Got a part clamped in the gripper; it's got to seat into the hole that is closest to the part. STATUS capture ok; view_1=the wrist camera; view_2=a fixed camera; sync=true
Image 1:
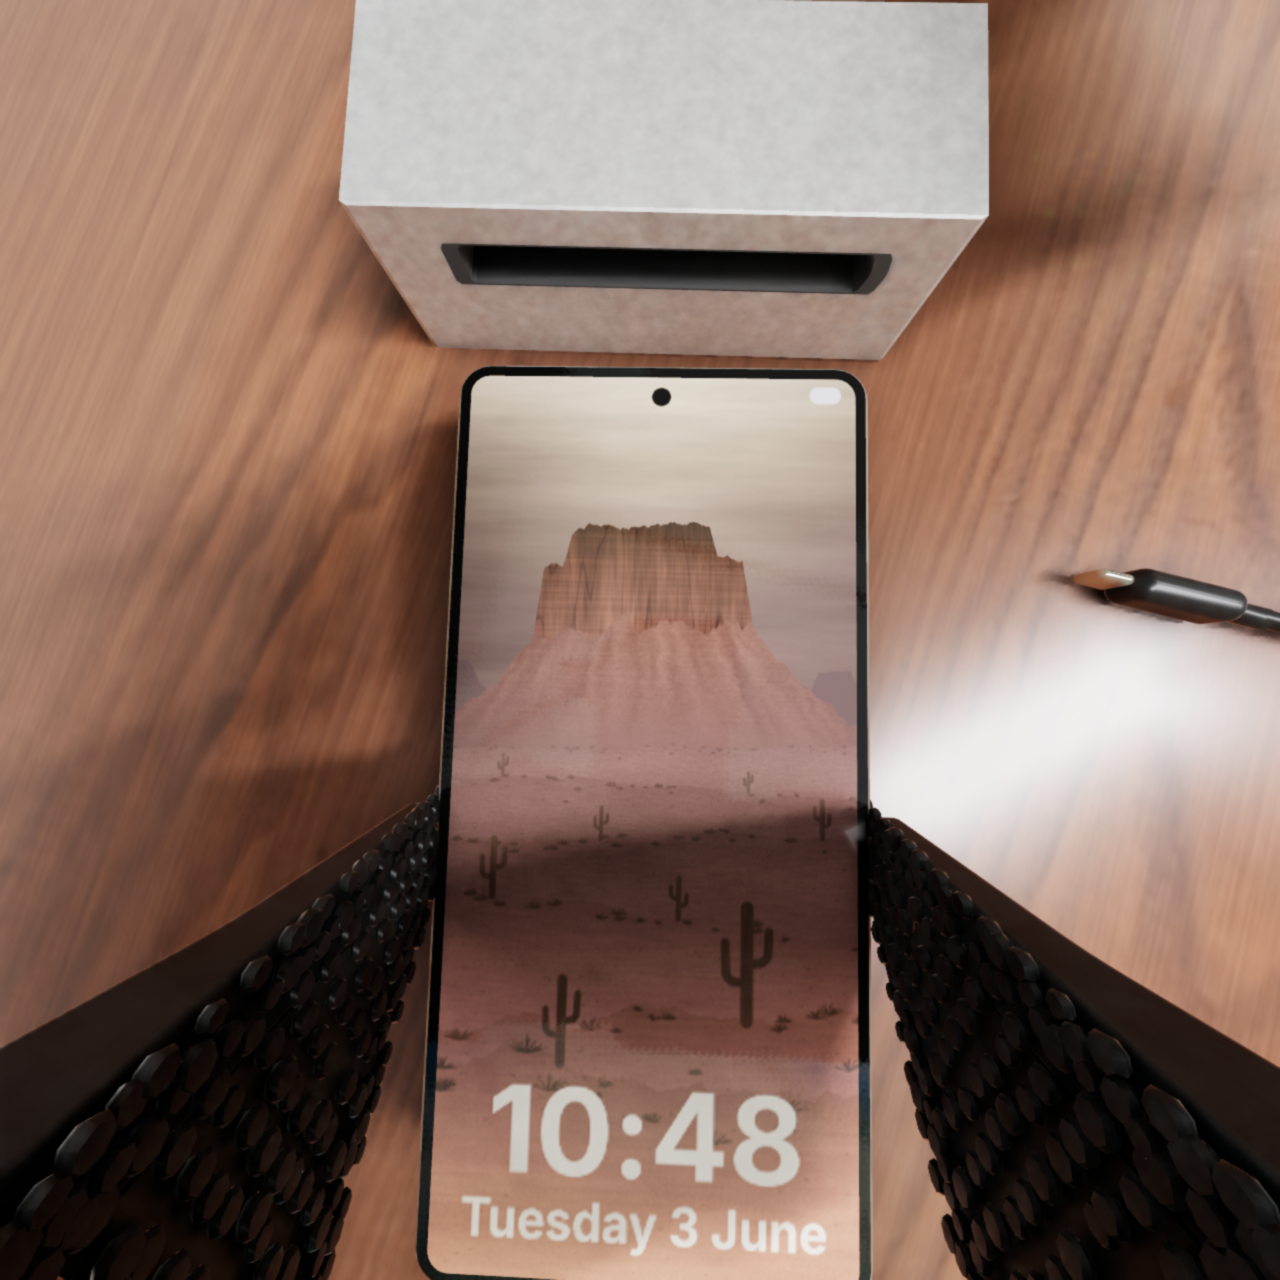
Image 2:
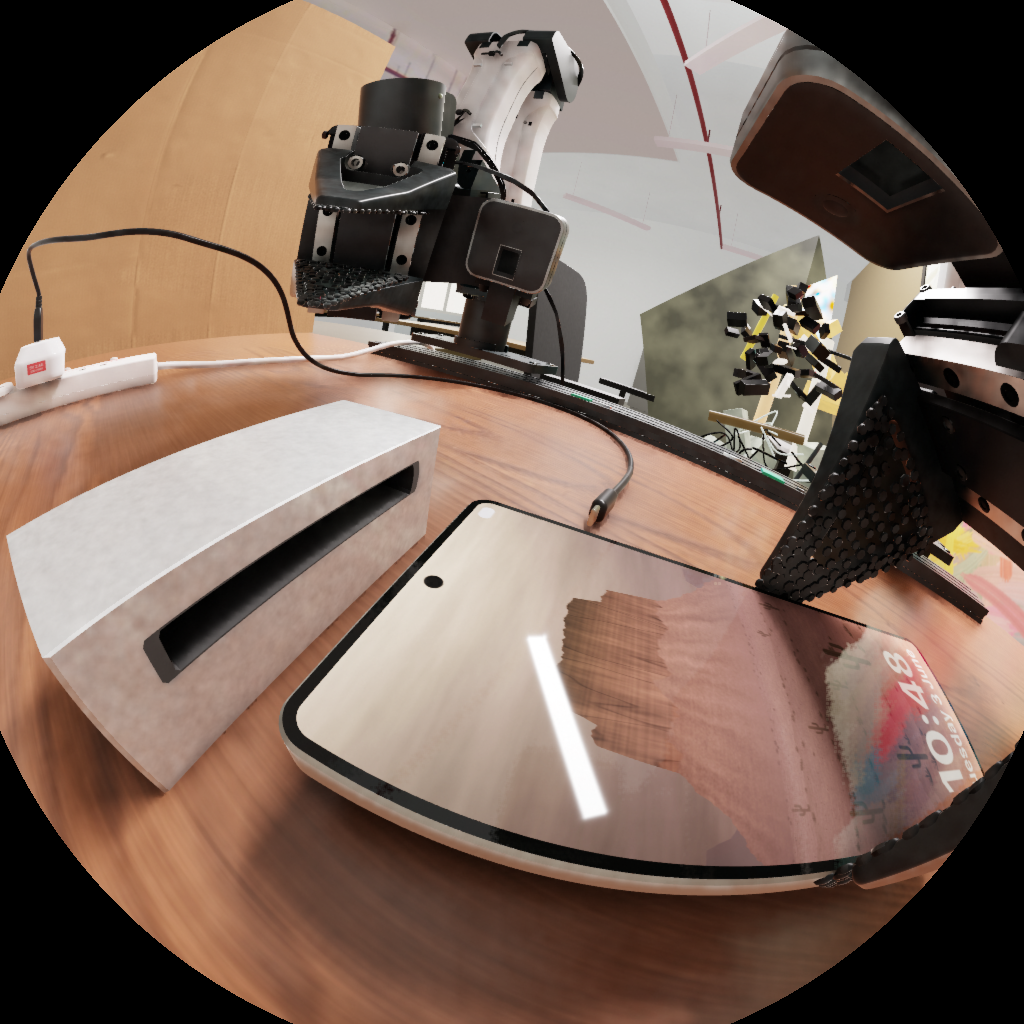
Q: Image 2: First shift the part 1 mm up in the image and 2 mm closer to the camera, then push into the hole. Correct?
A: Yes. It's already straight, so go ahead.
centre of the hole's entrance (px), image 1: [665, 269]
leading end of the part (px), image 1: [662, 377]
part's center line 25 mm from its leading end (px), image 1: [659, 500]
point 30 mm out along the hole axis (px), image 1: [659, 418]
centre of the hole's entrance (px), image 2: [320, 539]
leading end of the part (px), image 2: [401, 585]
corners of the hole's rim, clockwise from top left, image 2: [156, 633], [414, 463], [410, 493], [177, 673]
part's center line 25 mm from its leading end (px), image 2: [525, 633]
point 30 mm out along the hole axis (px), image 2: [447, 596]
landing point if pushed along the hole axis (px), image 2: [321, 547]
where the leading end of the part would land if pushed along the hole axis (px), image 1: [666, 279]
